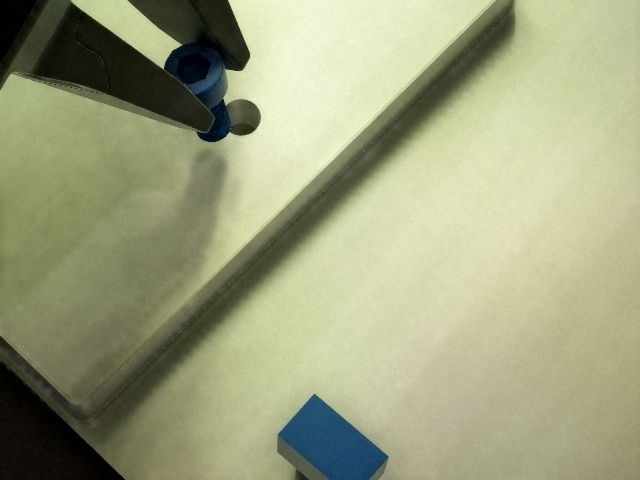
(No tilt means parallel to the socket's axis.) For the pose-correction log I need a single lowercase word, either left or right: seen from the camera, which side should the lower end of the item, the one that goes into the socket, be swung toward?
left
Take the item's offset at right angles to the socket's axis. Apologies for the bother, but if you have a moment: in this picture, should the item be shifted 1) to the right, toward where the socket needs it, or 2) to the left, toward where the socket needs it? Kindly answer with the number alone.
1
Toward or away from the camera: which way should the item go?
Away from the camera
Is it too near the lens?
Yes
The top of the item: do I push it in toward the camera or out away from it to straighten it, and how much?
In toward the camera, 4 degrees
